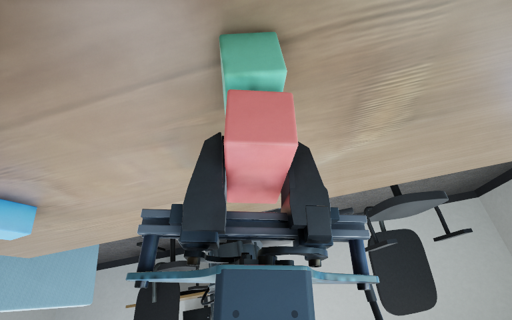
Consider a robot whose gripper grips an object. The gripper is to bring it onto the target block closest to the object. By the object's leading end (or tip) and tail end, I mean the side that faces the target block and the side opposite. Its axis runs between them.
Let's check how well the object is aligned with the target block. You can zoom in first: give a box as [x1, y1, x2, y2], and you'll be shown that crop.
[130, 30, 310, 210]
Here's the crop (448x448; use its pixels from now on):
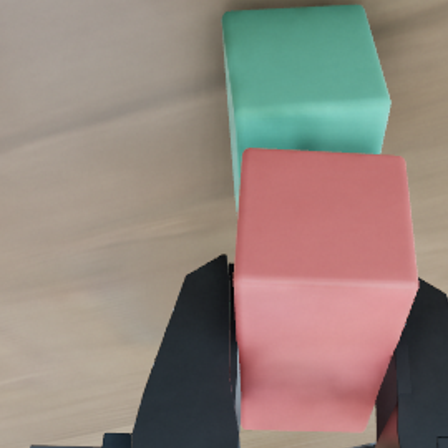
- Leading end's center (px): (312, 252)
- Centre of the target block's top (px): (307, 210)
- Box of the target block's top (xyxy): [233, 101, 394, 287]
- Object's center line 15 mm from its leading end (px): (312, 310)
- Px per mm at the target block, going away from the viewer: 2.7
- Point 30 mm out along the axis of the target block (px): (329, 326)
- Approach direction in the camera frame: [-0.15, -0.88, 0.46]
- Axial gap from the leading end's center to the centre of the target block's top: 11.9 mm
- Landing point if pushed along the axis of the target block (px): (304, 209)
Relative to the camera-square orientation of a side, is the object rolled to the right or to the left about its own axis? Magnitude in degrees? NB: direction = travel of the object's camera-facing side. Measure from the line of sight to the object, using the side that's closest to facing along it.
Right, 4 deg
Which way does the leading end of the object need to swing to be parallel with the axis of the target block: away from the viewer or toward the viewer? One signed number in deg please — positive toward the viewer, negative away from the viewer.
4
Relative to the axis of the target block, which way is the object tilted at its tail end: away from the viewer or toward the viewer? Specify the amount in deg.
Toward, 4 deg
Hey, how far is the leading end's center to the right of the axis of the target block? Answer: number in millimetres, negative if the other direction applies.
-0.7
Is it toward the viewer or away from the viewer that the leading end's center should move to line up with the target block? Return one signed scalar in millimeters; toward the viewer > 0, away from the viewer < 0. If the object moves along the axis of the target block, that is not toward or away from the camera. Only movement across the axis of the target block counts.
-0.6
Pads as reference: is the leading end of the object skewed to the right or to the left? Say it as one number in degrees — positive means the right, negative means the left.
0
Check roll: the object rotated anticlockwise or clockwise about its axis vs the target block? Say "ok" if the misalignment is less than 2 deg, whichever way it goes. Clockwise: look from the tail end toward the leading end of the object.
ok
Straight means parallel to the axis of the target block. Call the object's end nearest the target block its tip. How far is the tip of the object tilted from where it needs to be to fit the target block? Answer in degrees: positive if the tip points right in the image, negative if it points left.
+8°
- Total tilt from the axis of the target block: 9 deg
